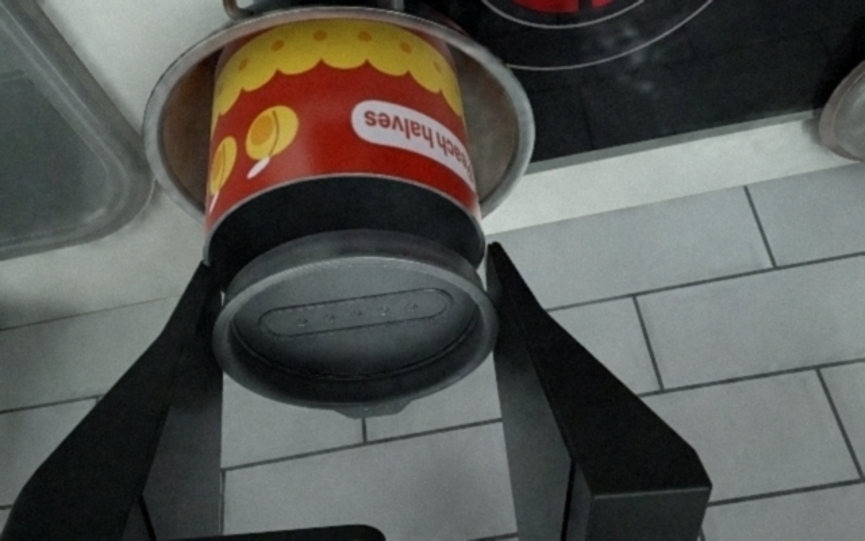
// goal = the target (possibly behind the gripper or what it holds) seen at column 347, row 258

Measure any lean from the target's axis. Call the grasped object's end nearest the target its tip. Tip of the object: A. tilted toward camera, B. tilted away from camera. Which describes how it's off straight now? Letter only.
B
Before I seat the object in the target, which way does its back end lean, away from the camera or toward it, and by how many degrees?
Toward the camera, by 5 degrees.
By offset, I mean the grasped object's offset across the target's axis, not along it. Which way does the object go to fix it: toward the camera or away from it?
Toward the camera, 8.3 mm.
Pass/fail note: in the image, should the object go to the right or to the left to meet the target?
To the left
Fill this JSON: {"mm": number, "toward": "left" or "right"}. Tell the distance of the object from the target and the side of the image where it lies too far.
{"mm": 1.3, "toward": "right"}
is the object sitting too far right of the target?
yes
